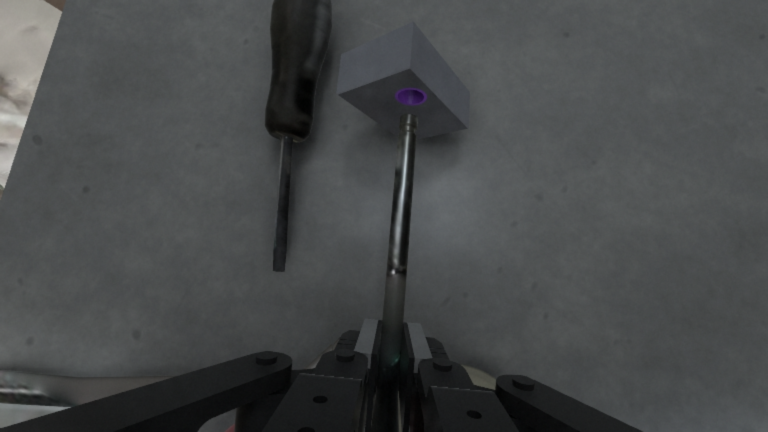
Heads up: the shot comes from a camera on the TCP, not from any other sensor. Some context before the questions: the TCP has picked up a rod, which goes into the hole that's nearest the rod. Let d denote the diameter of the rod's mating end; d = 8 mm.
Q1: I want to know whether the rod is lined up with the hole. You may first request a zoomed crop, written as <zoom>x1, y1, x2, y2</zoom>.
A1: <zoom>340, 70, 450, 180</zoom>
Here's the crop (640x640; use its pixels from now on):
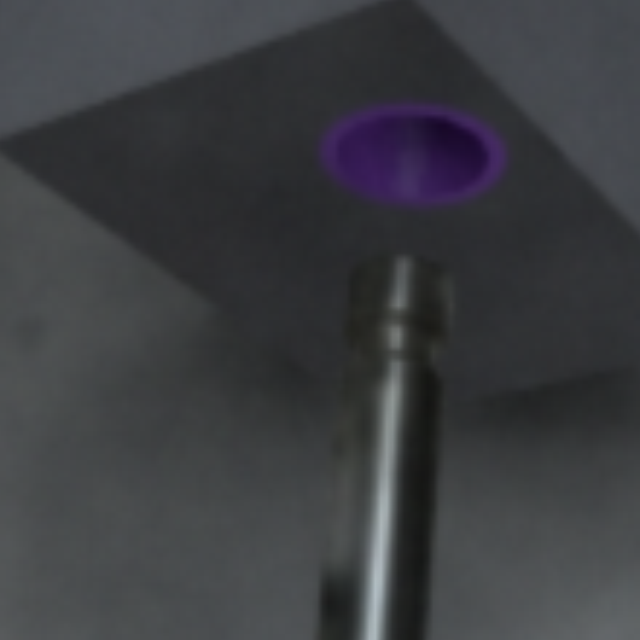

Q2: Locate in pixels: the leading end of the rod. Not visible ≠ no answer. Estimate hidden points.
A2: [400, 279]

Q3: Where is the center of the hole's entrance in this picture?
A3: [412, 157]

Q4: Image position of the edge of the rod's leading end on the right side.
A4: [453, 283]

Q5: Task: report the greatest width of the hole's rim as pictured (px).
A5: 152

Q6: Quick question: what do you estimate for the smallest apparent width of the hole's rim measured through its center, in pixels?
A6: 83

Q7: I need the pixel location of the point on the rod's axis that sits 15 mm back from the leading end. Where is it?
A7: [385, 460]

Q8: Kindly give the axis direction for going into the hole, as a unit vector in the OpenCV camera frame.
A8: [0.08, -0.98, 0.20]

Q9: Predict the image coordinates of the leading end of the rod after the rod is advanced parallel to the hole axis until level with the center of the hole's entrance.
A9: [409, 160]

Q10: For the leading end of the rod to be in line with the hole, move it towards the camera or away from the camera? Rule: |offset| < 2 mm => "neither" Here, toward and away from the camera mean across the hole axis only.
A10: neither

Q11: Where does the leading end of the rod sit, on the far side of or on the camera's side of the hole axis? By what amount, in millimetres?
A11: 0.5 mm to the far side

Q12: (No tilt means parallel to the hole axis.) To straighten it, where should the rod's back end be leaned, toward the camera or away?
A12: It should be leaned away from the camera.
